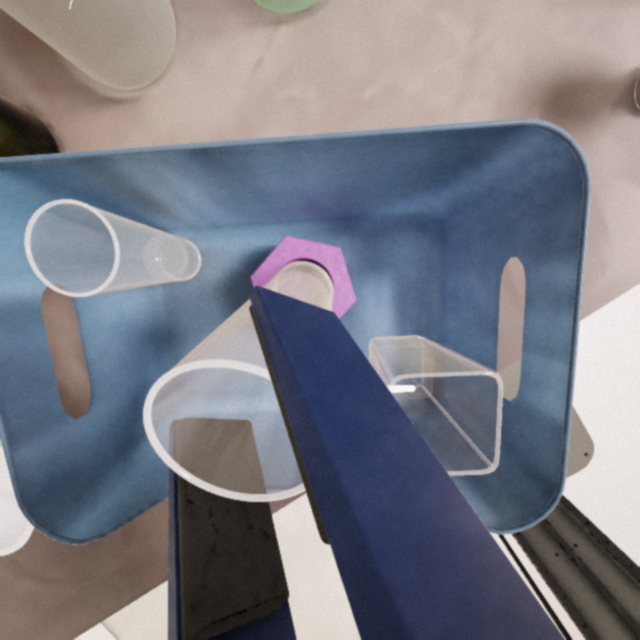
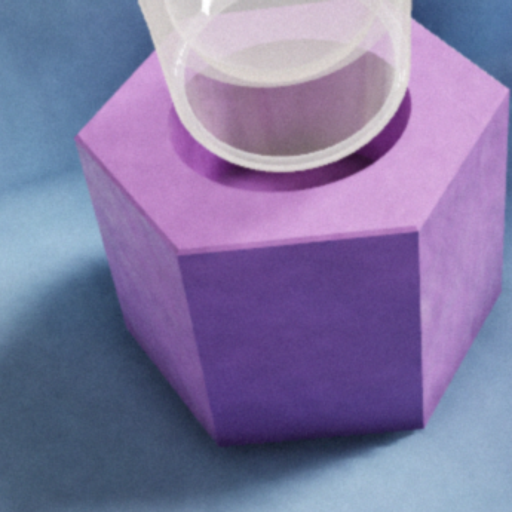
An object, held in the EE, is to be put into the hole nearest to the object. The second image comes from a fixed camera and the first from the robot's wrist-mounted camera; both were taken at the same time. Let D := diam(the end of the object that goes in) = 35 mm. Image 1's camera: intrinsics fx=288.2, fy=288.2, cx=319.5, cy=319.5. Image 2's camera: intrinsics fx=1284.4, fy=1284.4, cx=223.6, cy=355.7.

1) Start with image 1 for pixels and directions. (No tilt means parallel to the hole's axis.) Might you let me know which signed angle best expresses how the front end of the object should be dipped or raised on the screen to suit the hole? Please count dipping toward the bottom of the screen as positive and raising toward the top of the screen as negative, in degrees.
+16°
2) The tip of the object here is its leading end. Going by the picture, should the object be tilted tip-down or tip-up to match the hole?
tip-down
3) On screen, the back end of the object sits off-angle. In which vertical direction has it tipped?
Down
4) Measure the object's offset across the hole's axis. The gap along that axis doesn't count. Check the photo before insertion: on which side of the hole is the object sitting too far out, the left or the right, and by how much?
The right, 0.8 mm
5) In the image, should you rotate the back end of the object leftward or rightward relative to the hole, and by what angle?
Rightward, 5°
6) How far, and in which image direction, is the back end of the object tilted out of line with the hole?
5° to the left
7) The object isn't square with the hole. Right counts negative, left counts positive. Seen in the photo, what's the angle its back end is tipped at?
5°
